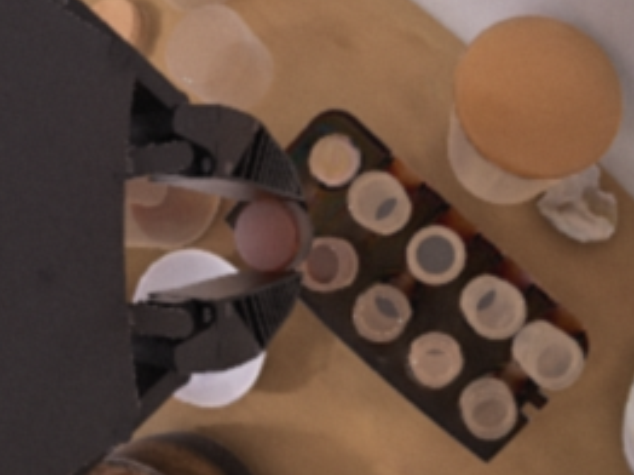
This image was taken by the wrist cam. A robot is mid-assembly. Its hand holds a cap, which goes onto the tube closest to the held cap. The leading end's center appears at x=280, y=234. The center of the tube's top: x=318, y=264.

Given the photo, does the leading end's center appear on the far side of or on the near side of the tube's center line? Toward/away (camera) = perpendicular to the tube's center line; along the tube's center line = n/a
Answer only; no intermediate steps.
Far side

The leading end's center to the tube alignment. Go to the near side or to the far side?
Near side

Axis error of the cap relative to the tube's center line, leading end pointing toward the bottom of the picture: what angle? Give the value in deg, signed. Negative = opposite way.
-5

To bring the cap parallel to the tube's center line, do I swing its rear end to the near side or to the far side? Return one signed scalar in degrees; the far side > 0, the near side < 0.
-5

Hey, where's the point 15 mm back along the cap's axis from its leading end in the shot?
x=265, y=235

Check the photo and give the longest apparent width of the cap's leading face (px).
73 px

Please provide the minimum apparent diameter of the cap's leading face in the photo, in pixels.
65 px

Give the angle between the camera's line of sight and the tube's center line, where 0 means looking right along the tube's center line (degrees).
15 deg

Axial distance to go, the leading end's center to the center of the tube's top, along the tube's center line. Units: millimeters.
Unclear from nearly end-on: probably 19 to 43 mm. A side view would help.

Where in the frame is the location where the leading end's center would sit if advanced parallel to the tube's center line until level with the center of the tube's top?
x=305, y=238

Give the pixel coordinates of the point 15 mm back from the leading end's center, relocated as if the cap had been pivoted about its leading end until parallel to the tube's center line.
x=268, y=232
